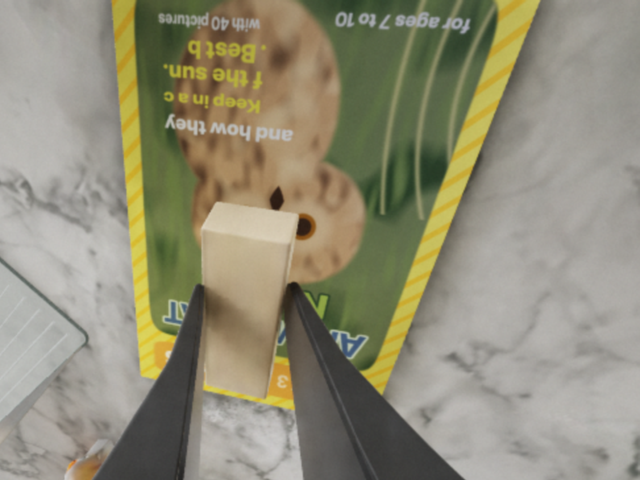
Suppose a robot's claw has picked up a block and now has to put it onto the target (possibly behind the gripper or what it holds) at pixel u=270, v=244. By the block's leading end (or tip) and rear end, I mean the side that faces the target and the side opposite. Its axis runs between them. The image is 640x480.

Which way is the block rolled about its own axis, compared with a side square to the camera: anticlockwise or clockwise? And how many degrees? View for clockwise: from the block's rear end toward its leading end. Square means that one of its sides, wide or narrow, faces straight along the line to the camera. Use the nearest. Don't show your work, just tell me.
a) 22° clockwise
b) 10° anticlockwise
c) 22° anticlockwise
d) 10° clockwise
b
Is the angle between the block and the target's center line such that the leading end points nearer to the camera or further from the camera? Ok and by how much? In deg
nearer, 11°
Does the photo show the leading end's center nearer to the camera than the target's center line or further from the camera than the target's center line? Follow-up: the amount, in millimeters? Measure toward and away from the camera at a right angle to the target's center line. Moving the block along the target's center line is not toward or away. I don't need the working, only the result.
further, 5.8 mm
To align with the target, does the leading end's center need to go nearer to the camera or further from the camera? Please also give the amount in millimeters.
nearer, 5.8 mm
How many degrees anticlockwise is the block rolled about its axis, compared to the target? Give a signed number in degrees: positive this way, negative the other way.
0
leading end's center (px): (249, 299)
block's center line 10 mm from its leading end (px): (242, 318)
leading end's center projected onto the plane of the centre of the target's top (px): (265, 255)
